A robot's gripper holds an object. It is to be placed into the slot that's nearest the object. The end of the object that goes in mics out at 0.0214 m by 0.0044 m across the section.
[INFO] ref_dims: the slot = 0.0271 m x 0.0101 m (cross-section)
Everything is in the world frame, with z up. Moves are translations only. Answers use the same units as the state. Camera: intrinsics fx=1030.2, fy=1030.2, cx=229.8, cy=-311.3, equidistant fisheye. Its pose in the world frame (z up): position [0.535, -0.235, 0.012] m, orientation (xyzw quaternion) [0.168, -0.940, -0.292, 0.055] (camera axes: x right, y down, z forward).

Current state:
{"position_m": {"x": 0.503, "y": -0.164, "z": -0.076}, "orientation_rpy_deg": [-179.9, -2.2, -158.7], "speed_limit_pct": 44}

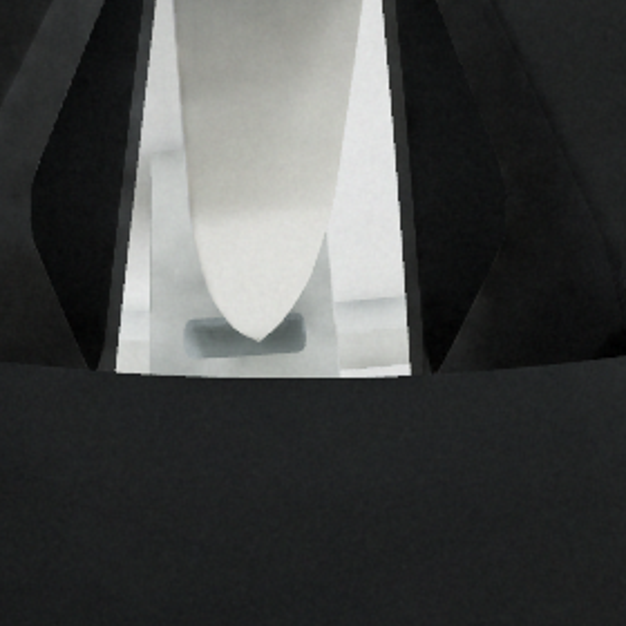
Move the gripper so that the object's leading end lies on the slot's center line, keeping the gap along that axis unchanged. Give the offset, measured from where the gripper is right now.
{"x": 0.002, "y": 0.001, "z": 0.000}
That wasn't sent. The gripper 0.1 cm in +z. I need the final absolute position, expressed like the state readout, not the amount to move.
{"x": 0.503, "y": -0.164, "z": -0.075}
